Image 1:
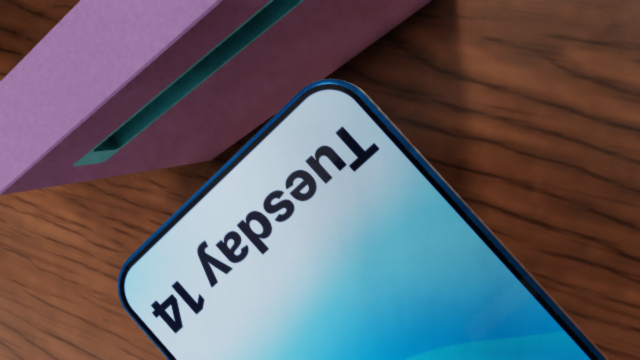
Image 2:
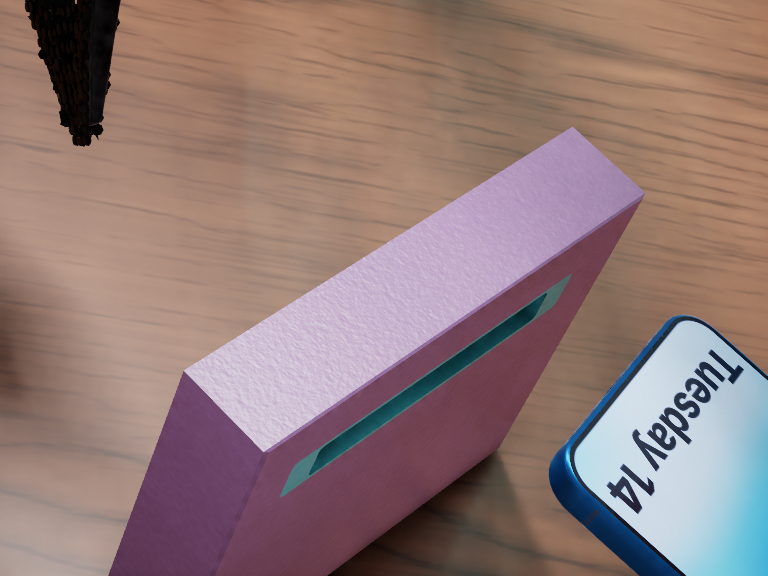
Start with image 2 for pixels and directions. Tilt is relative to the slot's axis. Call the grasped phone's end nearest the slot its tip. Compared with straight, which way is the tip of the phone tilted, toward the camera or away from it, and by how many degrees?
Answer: Toward the camera, 12°

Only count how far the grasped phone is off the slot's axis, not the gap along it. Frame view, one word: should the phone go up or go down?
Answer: down

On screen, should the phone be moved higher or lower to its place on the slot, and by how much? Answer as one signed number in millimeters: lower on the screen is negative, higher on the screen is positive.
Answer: -27.3 mm

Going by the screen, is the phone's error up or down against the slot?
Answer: The error is up on the screen.

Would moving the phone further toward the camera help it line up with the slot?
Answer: No

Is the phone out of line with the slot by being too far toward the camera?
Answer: Yes
